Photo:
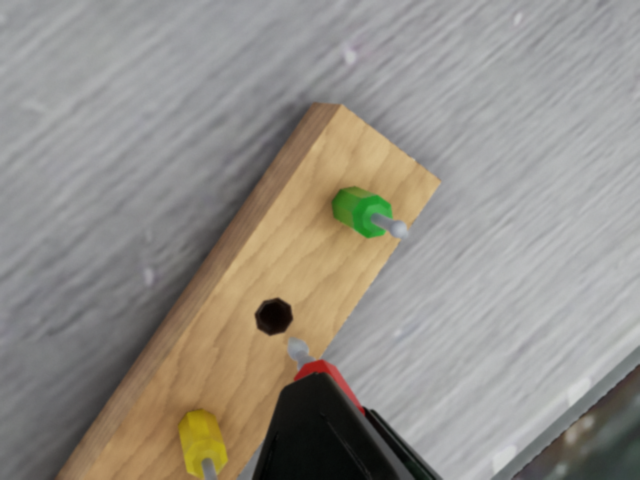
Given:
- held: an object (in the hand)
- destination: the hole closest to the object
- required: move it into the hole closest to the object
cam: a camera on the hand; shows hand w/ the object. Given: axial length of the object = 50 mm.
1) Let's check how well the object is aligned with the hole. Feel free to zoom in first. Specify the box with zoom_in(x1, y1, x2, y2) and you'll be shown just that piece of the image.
zoom_in(220, 280, 340, 400)
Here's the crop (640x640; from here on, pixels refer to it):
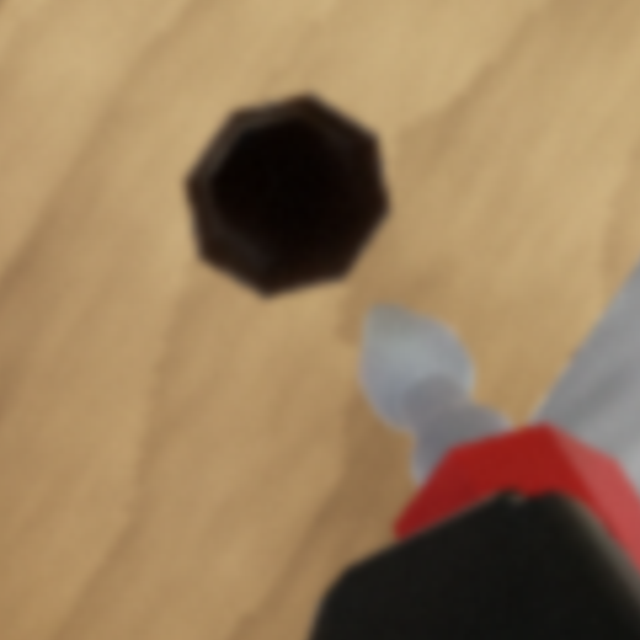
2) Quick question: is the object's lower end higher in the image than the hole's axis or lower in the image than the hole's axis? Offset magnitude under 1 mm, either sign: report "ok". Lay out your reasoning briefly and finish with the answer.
Leading end at (382, 317), hole at (287, 196)
Gap along the axis ≈ 13.0 mm
Pushed straight in, it lands at (315, 225)
Its miss has a component of 31.2 px toward the bottom of the picture
Scale that way ≈ 21.47 px/mm
Offset = 31.2 / 21.47 = 1.5 mm
Final answer: lower
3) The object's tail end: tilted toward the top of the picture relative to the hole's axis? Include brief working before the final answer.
Leading end at (382, 317)
10 mm back along its center line: (454, 437)
If it were straight, that would be at (441, 398)
The difference has a component of 42.5 px toward the bottom of the picture
At about 24.08 px/mm, that's 42.5 / 24.08 = 1.8 mm
Its tail end leans asin(1.8 / 10) = 10° that way, so its leading end points toward the top of the picture
Final answer: no
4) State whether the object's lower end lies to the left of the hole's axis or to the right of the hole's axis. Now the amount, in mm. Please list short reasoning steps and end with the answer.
Leading end at (382, 317), hole at (287, 196)
Gap along the axis ≈ 13.0 mm
Pushed straight in, it lands at (315, 225)
Its miss has a component of 27.9 px to the right
Scale that way ≈ 21.99 px/mm
Offset = 27.9 / 21.99 = 1.3 mm
Final answer: 1.3 mm right
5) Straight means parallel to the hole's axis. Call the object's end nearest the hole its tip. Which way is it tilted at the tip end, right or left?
left
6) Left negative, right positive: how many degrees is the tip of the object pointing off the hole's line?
-3°
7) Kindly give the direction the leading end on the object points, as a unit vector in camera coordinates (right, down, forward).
[-0.31, -0.36, 0.88]
